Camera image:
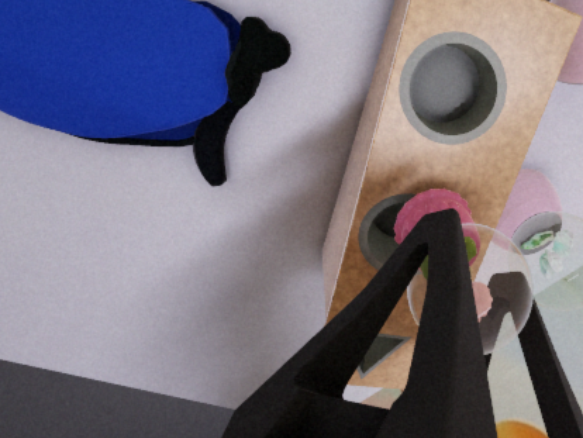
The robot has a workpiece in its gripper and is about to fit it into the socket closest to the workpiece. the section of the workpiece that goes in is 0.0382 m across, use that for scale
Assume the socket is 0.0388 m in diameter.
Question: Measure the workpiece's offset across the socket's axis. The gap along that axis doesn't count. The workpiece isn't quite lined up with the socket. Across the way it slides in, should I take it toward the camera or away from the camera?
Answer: away

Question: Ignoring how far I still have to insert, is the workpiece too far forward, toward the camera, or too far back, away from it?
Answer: It's too far forward.

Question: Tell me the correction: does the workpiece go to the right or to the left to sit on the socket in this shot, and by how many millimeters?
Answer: To the left, 13.2 millimeters

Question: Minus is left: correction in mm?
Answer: -13.2 mm

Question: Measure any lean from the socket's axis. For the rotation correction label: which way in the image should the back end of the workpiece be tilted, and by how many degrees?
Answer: Left, 10.4°

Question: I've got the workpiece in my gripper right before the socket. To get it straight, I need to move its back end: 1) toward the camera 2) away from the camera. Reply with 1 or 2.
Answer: 1

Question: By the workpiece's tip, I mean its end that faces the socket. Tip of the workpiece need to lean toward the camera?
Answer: No
